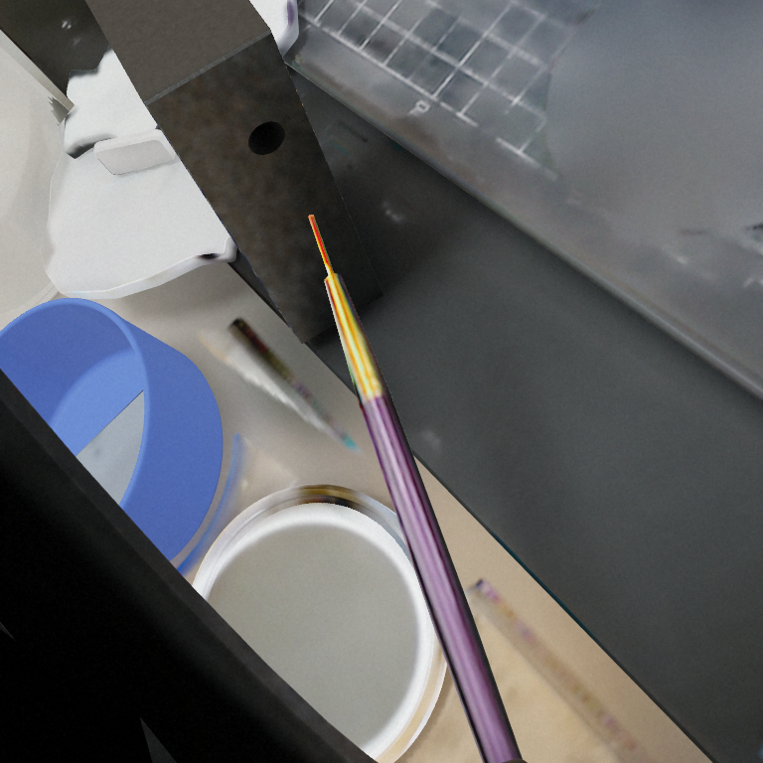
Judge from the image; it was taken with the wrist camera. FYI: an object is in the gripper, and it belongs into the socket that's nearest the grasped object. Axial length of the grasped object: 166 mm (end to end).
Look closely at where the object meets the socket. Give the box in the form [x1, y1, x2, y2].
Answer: [170, 40, 480, 350]
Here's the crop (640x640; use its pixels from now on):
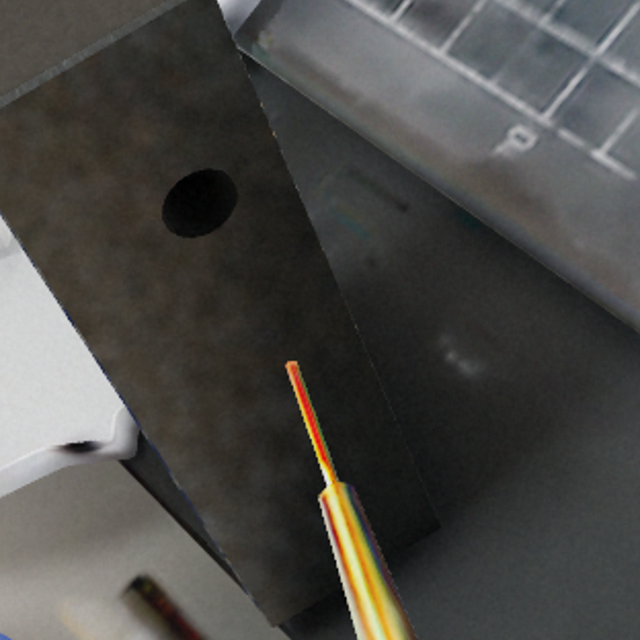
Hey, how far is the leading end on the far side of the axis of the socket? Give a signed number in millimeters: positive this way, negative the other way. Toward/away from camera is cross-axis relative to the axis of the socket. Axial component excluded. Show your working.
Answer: Leading end at (291, 364), socket at (200, 203)
Gap along the axis ≈ 13.8 mm
Pushed straight in, it lands at (226, 265)
Its miss has a component of 65.9 px away from the camera
Scale that way ≈ 8.3 px/mm
Offset = 65.9 / 8.3 = 7.9 mm
So: 7.9
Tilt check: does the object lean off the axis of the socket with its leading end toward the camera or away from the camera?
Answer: Toward
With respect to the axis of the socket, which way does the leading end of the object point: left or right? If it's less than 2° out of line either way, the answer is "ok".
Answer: Right
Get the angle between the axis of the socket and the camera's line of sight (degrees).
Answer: 44°
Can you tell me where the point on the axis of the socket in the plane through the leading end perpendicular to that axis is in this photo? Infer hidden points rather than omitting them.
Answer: (266, 304)
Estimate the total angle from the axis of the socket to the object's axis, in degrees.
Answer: 15°
